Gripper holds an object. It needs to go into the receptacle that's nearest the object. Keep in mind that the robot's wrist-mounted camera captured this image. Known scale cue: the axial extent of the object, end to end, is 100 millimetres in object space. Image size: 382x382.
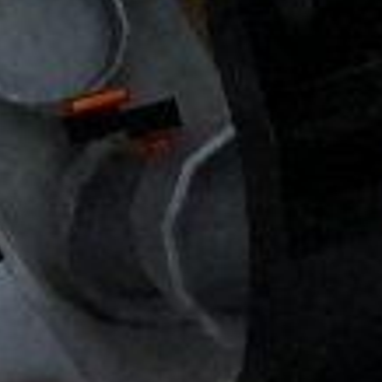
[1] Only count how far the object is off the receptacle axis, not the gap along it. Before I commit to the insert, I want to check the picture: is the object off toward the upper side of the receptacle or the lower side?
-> It's off toward the upper side in the picture.
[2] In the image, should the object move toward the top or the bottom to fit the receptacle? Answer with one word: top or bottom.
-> bottom
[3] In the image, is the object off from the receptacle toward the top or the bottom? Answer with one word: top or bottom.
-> top
